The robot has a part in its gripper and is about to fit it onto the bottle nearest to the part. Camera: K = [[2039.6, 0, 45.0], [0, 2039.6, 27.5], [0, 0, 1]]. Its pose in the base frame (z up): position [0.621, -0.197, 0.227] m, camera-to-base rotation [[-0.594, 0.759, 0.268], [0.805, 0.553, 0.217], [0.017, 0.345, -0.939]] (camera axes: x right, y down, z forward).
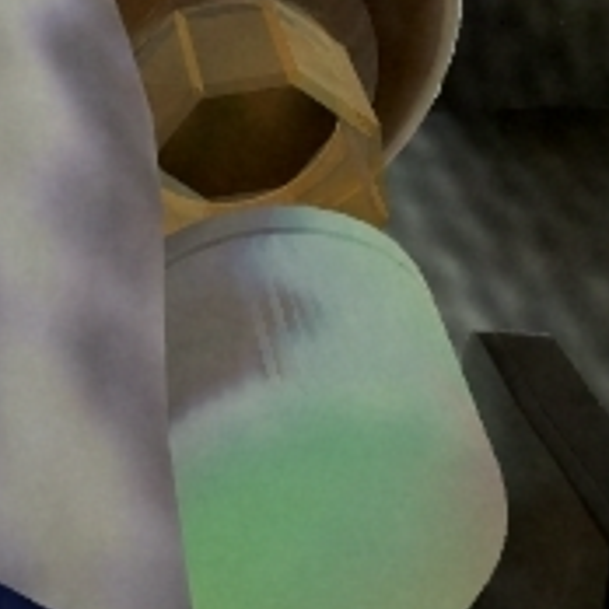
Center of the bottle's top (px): [260, 192]
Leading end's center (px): [258, 347]
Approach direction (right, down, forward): [-0.02, -0.34, 0.94]
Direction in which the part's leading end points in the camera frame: [-0.04, -0.53, 0.85]
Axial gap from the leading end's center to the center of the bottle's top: 2.32 cm
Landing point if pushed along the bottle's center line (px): [230, 228]

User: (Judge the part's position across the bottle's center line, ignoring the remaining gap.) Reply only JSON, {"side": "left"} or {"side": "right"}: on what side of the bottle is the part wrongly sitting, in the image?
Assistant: {"side": "left"}

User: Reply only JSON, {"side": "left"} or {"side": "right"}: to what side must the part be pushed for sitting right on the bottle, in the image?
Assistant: {"side": "right"}

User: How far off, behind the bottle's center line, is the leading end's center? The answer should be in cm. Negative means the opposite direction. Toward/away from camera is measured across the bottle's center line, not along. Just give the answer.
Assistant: 0.30

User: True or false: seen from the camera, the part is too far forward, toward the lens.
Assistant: False

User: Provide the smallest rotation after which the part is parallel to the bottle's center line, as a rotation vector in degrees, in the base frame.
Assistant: [8, -9, 0]

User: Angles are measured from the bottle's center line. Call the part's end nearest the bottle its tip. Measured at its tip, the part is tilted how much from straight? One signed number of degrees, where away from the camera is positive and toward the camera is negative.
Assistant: -12°

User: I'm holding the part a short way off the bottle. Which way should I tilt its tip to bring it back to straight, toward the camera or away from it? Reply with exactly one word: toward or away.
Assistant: away

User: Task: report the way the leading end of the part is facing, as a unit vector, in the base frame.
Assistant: [-0.15, -0.14, -0.98]

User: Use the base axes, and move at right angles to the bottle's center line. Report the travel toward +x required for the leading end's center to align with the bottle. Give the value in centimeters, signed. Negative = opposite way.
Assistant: -0.46
